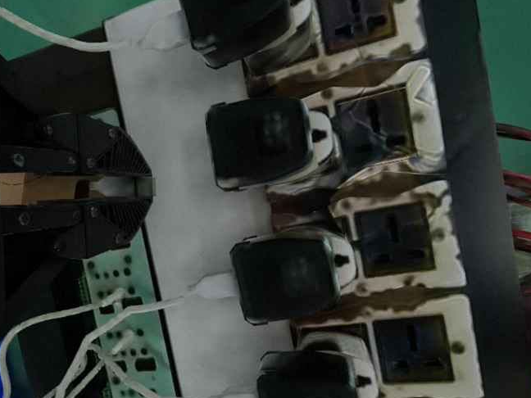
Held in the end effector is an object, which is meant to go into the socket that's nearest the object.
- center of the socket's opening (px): x=81, y=195
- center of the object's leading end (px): x=91, y=186
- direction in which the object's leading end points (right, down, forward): [-0.99, -0.03, 0.12]
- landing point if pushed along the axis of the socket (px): x=88, y=185
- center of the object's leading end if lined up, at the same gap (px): x=85, y=196
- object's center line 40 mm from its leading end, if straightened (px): x=147, y=201
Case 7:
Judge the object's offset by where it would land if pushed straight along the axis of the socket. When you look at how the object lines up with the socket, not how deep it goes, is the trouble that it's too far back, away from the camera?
Yes
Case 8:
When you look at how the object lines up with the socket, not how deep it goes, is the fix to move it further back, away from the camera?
No
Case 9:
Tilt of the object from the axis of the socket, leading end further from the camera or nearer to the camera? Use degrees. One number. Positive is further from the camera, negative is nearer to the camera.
0
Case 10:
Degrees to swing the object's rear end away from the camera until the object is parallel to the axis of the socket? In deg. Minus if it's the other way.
0
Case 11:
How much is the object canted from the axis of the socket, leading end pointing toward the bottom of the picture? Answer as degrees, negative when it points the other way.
+13
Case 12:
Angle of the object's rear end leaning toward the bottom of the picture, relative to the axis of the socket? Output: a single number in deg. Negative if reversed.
-13
